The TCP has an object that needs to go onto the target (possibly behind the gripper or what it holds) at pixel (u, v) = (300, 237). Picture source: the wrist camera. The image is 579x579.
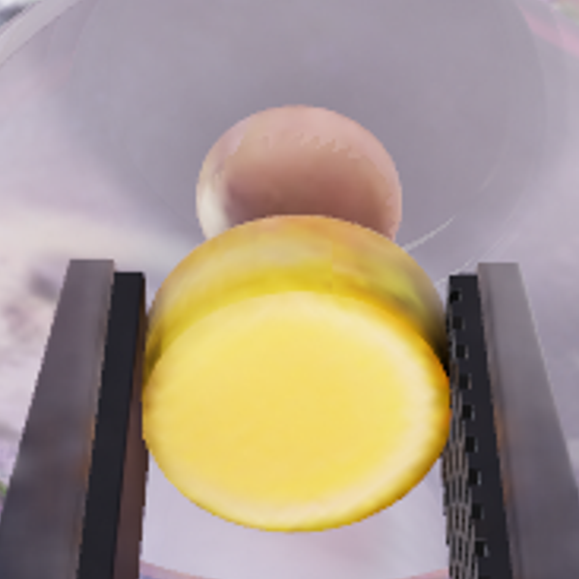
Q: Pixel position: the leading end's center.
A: [297, 337]
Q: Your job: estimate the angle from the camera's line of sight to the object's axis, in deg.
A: 35°
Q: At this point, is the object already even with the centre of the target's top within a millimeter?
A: No
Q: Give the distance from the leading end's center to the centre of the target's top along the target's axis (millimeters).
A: 19.4 mm
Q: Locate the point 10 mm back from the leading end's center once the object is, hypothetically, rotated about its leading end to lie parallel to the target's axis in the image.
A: [295, 396]
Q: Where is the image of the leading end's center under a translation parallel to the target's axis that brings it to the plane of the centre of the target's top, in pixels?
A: [301, 235]
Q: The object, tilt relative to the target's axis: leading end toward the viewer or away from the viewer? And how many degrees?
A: Away, 3°
